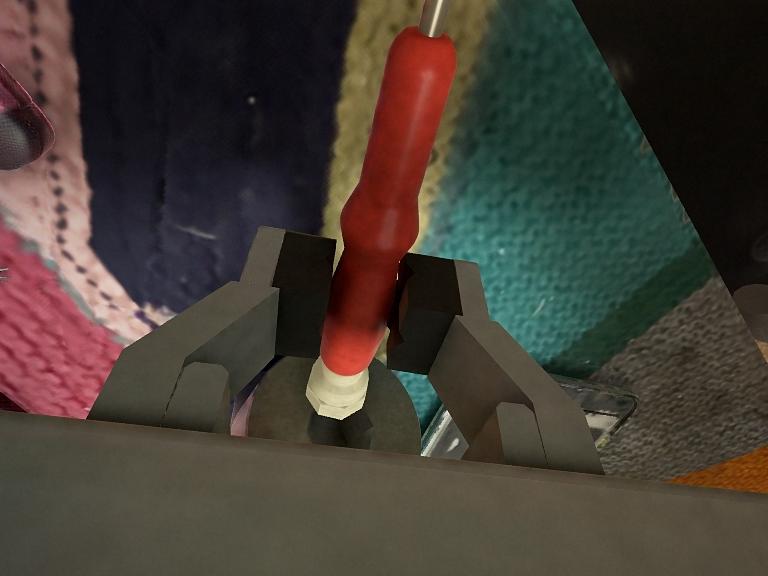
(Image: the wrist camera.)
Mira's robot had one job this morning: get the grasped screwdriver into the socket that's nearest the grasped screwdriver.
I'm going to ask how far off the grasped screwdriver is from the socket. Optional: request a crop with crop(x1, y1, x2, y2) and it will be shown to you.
crop(250, 250, 520, 520)
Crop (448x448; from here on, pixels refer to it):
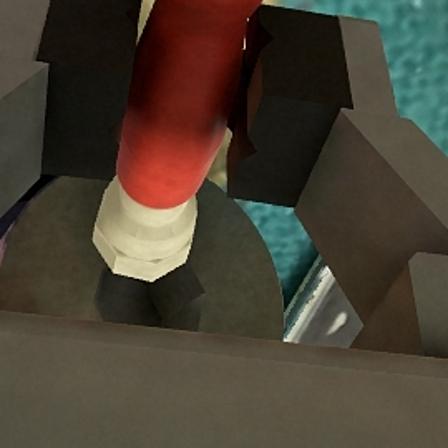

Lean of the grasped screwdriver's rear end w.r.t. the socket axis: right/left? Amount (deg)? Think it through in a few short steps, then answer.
Leading end at (142, 236)
30 mm back along its center line: (171, 126)
If it were straight, that would be at (225, 164)
The difference has a component of 52.0 px left
At about 7.18 px/mm, that's 52.0 / 7.18 = 7.2 mm
Its rear end leans asin(7.2 / 30) = 14° that way, so its leading end points right
Final answer: 14 deg left

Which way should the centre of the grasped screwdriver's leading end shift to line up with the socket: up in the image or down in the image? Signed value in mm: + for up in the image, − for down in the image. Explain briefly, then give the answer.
Leading end at (142, 236), socket at (151, 297)
Gap along the axis ≈ 3.9 mm
Pushed straight in, it lands at (133, 243)
Its miss has a component of 50.3 px up in the image
Scale that way ≈ 6.17 px/mm
Offset = 50.3 / 6.17 = 8.2 mm
Final answer: -8.2

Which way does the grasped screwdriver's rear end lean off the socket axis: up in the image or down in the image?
Up

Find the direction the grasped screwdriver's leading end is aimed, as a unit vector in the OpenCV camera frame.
[-0.20, 0.64, 0.74]

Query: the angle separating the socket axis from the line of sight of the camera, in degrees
26

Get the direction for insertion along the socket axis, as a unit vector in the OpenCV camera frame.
[-0.43, 0.48, 0.76]
